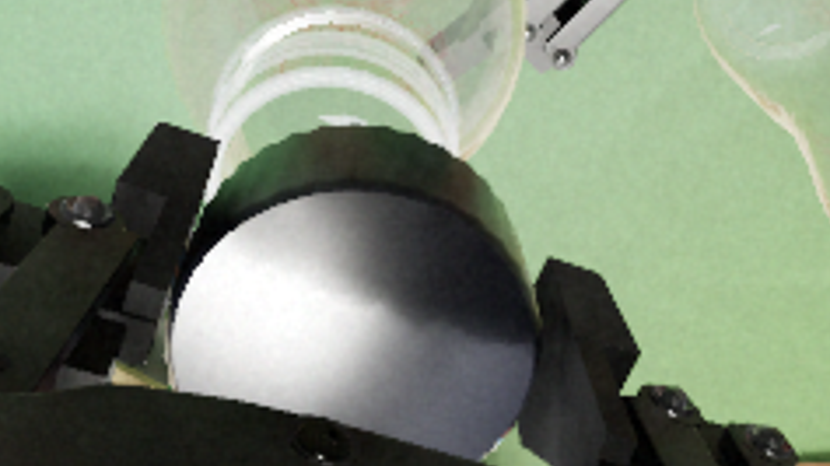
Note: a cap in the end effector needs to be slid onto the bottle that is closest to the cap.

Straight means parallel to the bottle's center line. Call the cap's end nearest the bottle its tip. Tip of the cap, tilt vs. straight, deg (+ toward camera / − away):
-5.5°
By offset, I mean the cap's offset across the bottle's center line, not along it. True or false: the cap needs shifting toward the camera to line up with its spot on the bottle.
True
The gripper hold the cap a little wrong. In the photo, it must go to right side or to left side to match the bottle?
Left side
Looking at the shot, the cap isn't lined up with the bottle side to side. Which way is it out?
Right
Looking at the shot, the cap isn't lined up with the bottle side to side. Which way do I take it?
Left
